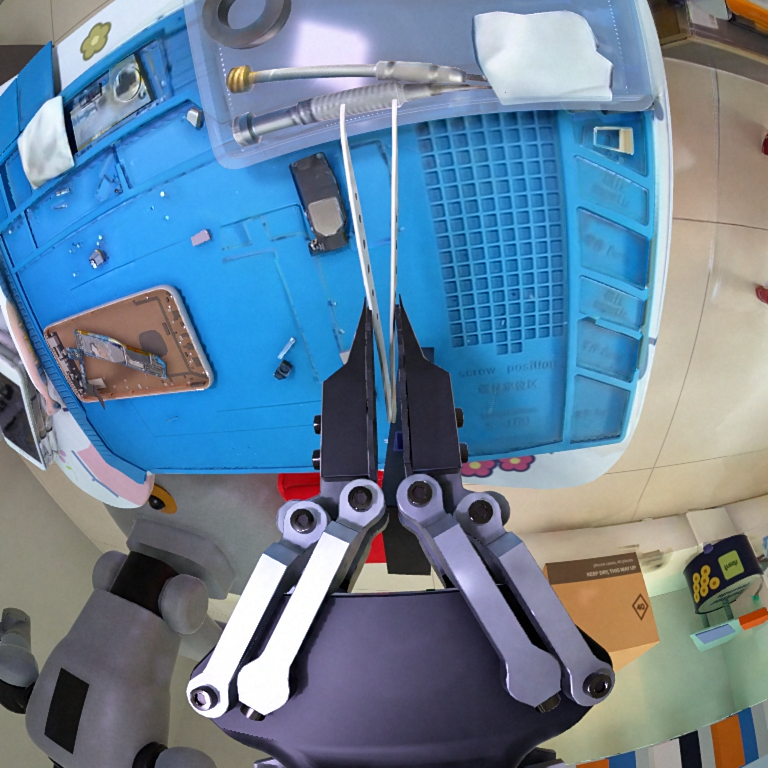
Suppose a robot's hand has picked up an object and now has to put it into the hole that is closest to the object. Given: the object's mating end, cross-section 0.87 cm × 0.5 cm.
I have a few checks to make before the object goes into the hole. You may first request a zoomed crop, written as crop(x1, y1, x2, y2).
crop(310, 360, 450, 500)
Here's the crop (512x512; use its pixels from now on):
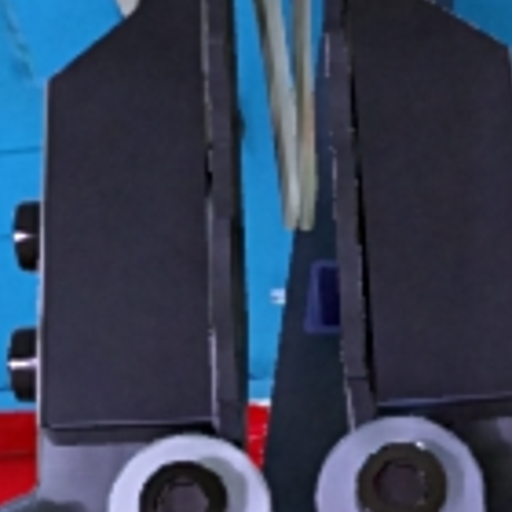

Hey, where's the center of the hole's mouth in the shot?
(340, 296)

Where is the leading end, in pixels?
(300, 207)

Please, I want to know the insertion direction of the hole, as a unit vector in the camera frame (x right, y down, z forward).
[0.07, 0.82, 0.57]

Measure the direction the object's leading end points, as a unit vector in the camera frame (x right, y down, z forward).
[0.07, 0.83, 0.56]

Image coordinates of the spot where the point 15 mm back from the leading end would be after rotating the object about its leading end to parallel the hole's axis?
(291, 90)

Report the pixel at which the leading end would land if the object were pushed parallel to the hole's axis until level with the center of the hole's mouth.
(306, 289)

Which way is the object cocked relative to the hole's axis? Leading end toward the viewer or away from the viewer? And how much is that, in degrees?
1° toward

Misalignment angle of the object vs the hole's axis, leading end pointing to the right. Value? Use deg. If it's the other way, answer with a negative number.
0
